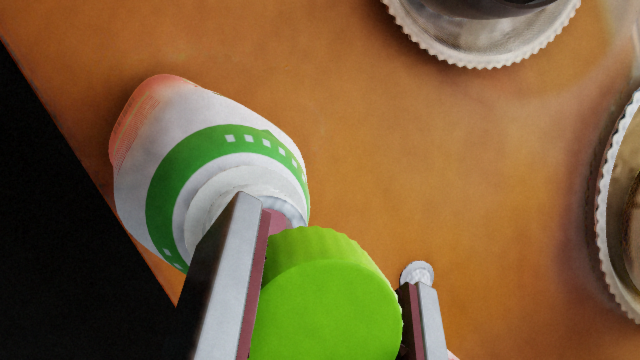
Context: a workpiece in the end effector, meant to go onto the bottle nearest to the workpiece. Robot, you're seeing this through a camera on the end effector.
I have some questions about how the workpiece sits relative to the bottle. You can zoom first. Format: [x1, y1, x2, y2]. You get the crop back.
[130, 60, 430, 360]
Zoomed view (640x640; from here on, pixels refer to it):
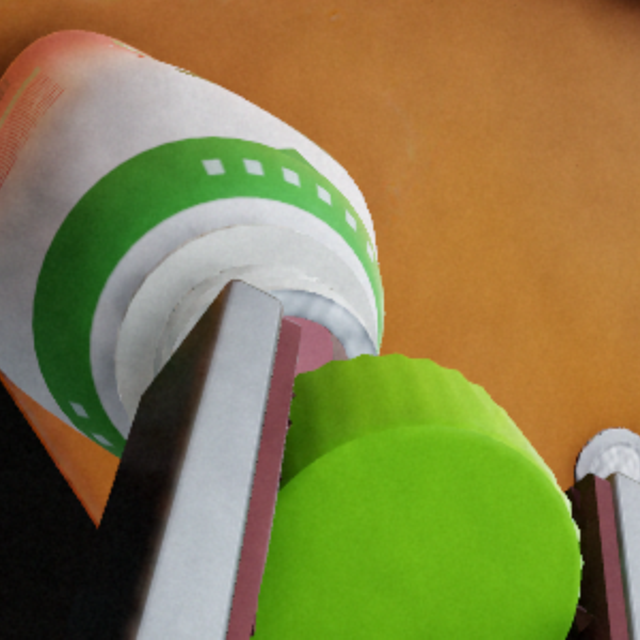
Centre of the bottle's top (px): [280, 392]
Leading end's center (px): [371, 512]
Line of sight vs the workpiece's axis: 28°
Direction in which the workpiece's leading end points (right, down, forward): [-0.23, -0.23, 0.95]
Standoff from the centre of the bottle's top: 33 mm
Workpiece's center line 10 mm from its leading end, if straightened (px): [408, 559]
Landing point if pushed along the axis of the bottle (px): [280, 399]
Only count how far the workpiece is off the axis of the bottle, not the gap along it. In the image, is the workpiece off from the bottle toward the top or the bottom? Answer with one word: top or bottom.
bottom
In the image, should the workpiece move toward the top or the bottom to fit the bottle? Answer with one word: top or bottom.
top
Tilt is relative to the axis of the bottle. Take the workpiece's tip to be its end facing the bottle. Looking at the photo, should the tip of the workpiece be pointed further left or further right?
It should be pointed further left.
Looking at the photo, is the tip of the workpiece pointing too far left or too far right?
It's pointing too far right.
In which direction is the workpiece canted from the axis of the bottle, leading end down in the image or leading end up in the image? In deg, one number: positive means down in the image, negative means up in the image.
0
